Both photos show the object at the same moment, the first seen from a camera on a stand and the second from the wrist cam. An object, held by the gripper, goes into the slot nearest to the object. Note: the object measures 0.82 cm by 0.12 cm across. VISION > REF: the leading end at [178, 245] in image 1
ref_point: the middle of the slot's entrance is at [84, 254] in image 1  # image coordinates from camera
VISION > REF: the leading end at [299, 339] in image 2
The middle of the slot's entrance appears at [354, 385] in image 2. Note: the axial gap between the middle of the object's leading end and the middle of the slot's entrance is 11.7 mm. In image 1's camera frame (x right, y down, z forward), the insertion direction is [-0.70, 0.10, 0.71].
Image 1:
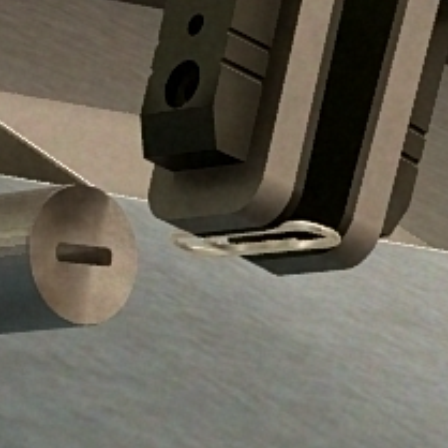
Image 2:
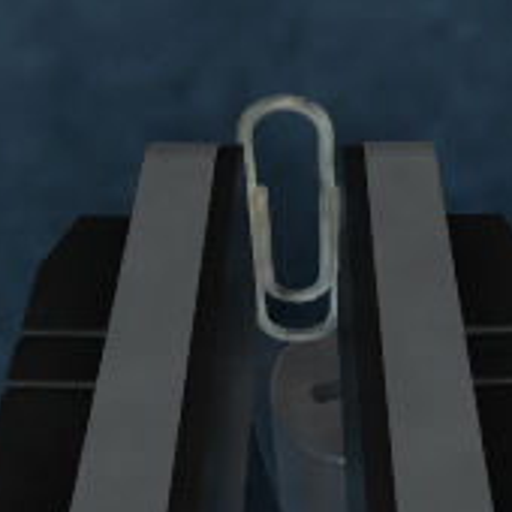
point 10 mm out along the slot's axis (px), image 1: [134, 249]
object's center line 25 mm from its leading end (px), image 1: [309, 232]
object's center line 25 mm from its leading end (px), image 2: [292, 135]
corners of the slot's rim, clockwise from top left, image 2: [308, 386], [391, 365], [399, 383], [315, 405]
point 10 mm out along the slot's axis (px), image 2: [355, 329]
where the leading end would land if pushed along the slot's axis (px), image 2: [302, 404]
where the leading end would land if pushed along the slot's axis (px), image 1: [119, 252]
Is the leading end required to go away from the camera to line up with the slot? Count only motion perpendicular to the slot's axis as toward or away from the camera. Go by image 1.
no
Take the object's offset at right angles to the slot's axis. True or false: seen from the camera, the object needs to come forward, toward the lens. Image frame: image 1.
True
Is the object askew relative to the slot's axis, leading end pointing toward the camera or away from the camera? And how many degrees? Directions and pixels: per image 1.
away, 1 degree
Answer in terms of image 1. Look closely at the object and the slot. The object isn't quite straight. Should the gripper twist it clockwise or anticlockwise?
anticlockwise
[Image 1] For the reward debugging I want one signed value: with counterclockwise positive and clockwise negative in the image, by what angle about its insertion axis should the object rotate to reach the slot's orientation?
15°
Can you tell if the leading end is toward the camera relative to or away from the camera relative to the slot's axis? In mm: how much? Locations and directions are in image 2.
toward, 2 mm
